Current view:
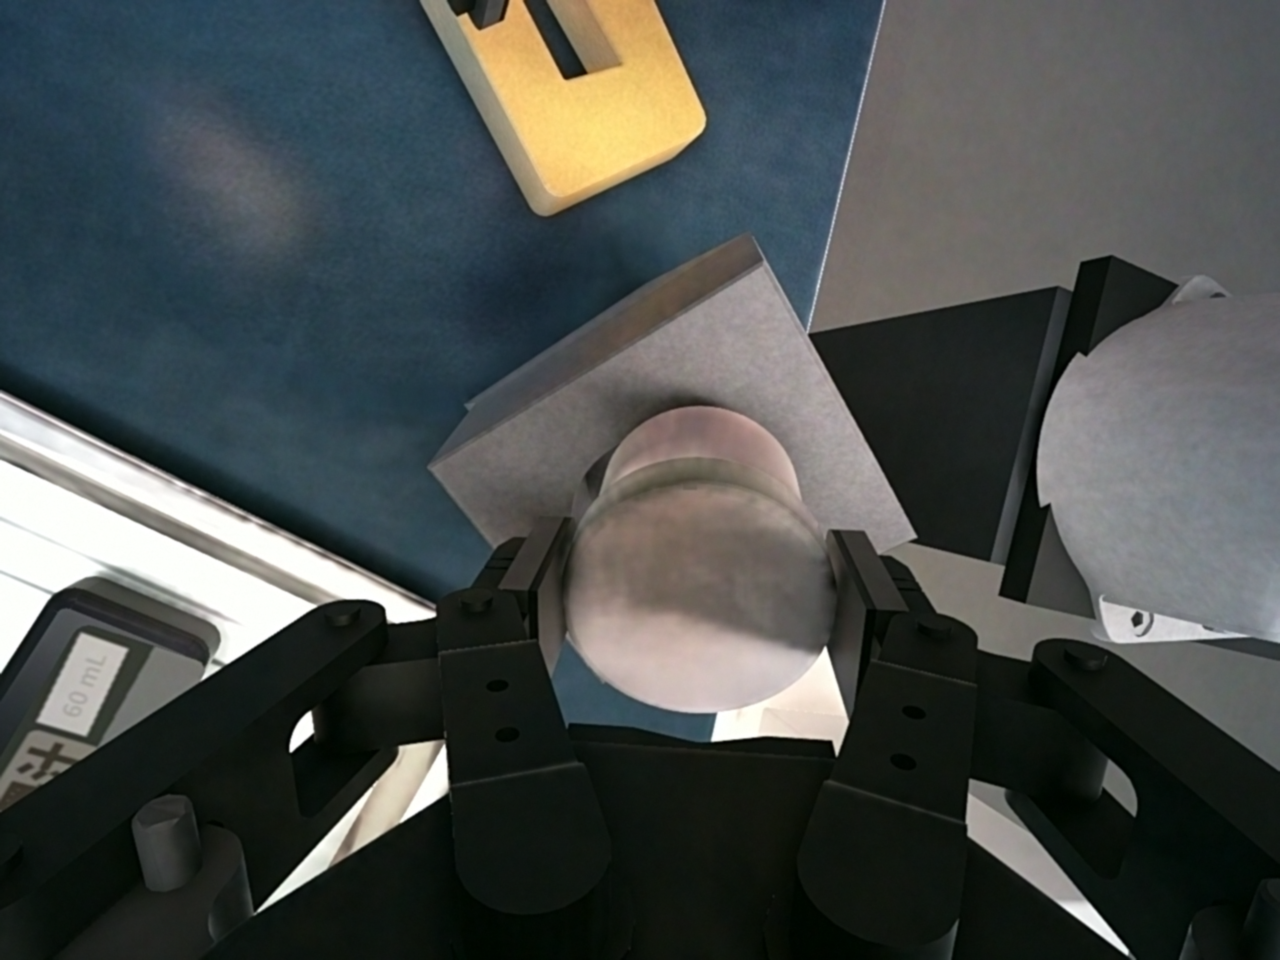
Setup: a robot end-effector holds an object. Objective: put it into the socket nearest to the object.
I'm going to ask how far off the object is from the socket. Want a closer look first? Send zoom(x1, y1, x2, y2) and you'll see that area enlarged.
zoom(410, 130, 970, 690)
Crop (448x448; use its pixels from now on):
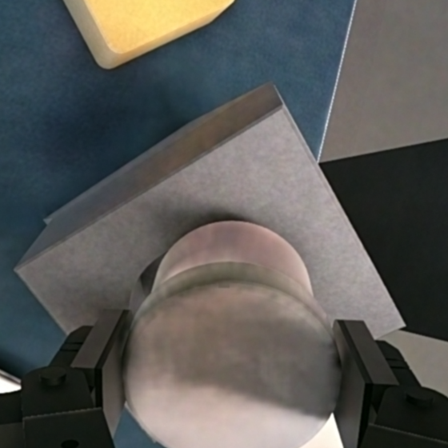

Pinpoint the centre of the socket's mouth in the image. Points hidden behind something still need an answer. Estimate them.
(207, 315)

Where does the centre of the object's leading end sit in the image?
(231, 290)

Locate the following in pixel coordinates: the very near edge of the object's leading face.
(234, 219)

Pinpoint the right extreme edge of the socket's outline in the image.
(287, 318)

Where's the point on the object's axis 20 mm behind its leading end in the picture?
(230, 322)

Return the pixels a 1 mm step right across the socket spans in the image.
3.0

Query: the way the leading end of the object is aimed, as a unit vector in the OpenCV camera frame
[0.08, -0.43, 0.90]

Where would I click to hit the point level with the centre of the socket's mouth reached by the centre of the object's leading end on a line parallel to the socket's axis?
(231, 278)

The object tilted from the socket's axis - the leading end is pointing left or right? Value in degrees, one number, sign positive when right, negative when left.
+1

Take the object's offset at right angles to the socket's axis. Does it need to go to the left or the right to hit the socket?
left

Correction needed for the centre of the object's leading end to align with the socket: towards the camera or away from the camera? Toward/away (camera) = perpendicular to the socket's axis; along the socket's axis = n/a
Away

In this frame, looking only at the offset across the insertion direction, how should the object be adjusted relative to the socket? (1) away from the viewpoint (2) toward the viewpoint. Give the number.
1
